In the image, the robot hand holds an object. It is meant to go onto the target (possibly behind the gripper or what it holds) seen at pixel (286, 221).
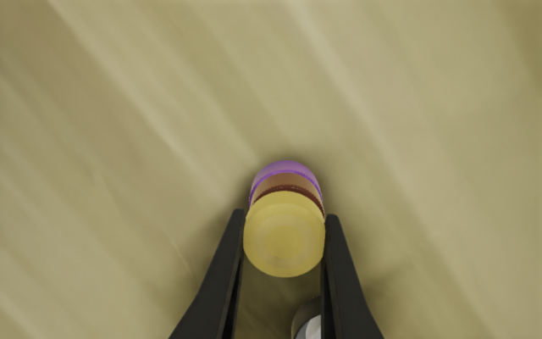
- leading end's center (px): (284, 227)
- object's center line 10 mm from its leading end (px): (284, 241)
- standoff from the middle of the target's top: 4.3 mm
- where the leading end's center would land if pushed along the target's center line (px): (284, 223)
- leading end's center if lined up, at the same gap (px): (286, 226)
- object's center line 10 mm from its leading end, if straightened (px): (284, 240)
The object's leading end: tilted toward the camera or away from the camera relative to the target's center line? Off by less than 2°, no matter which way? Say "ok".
toward
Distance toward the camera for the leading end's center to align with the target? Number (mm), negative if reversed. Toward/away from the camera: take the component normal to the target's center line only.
0.5
